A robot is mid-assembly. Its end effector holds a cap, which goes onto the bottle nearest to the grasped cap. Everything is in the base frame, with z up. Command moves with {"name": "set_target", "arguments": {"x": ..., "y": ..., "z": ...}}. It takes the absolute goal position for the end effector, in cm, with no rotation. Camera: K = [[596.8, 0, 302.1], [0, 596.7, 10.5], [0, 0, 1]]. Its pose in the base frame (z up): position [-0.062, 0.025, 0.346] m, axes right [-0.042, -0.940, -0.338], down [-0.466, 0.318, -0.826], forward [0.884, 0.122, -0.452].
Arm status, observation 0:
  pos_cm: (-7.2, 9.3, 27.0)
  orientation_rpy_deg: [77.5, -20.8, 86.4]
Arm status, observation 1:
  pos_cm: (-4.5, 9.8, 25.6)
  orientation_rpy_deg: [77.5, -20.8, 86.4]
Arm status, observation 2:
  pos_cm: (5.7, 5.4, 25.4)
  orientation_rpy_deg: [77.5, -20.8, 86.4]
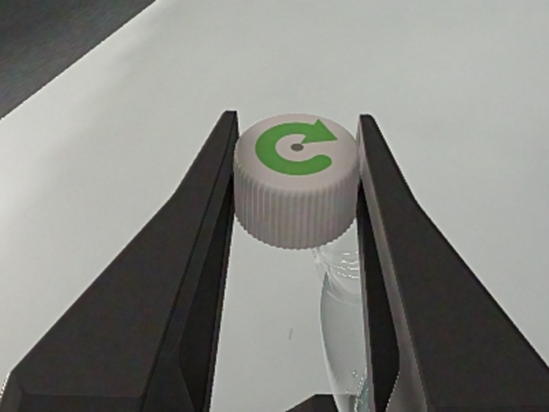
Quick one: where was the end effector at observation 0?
(-7.2, 9.3, 27.0)
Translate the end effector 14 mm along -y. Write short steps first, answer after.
Now at (5.7, 5.4, 25.4)
Move by (0.0, -1.4, 0.0)
x: 5.7 + 0.0 = 5.7
y: 5.4 - 1.4 = 4.0
z: 25.4 + 0.0 = 25.4
So: {"name": "set_target", "arguments": {"x": 5.7, "y": 4.0, "z": 25.4}}
